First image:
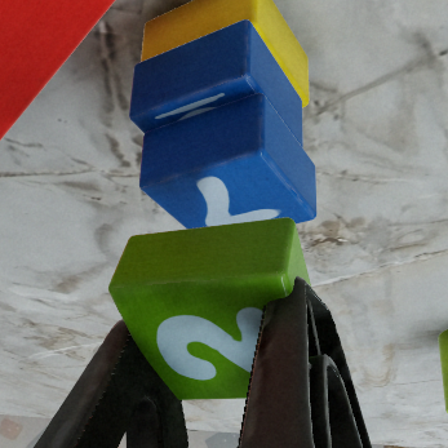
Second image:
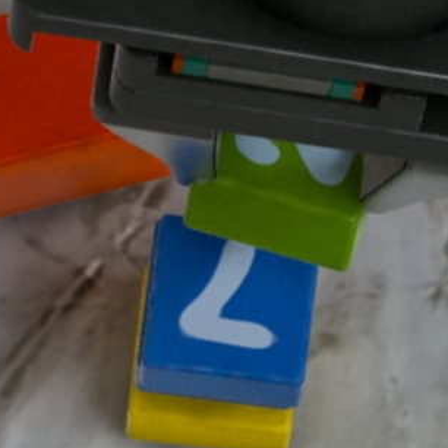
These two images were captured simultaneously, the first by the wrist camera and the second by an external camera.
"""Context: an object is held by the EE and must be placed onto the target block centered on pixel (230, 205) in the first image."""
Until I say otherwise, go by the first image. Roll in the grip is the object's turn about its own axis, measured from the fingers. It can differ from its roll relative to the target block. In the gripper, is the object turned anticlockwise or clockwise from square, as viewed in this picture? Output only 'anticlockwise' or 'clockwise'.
clockwise
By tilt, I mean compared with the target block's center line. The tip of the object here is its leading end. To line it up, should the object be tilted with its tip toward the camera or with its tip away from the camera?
Tilt it 22° with its tip toward the camera.
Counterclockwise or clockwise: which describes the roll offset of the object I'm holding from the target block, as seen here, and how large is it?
Clockwise, 11°.
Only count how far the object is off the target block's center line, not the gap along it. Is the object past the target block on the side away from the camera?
No
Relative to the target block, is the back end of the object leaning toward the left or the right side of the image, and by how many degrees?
Toward the left side, 9 degrees
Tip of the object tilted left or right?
Right
